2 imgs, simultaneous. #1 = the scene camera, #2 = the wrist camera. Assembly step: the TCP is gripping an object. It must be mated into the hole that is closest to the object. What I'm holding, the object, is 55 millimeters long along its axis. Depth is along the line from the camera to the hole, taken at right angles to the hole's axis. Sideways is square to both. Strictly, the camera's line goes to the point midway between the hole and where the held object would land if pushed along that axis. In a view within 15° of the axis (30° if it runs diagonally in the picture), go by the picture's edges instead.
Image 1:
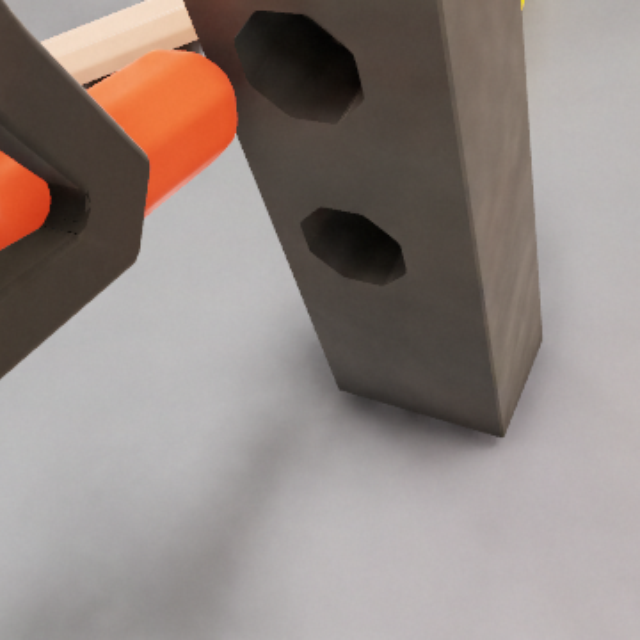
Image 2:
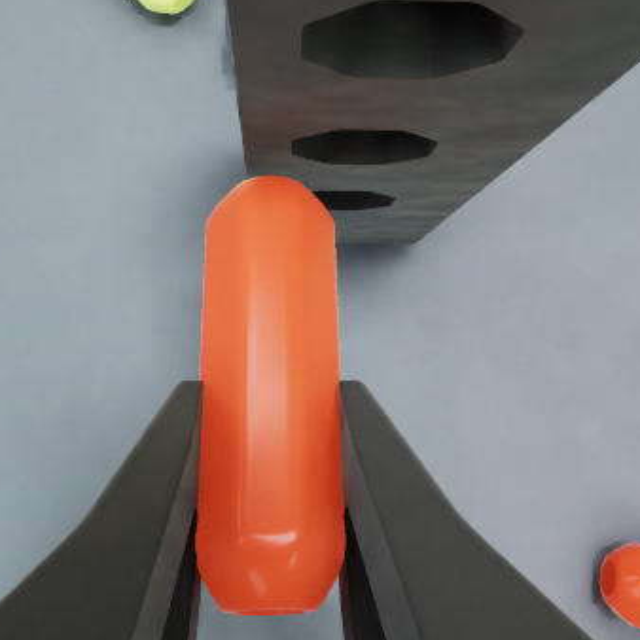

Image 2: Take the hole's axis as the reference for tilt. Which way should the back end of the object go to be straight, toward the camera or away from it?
Away from the camera, by 19°.

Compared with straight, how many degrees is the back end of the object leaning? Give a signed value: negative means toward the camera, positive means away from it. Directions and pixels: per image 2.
-19°

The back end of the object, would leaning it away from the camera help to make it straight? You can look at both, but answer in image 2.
Yes

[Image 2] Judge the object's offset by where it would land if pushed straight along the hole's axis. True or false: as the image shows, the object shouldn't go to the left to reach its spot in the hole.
True

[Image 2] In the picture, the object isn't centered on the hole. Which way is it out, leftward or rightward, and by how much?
Leftward, 13.4 mm

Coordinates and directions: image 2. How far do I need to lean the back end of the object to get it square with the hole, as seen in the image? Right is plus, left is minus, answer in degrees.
-2°

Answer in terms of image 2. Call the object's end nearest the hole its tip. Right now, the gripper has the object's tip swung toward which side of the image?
Left

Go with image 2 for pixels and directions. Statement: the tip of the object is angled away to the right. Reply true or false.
false
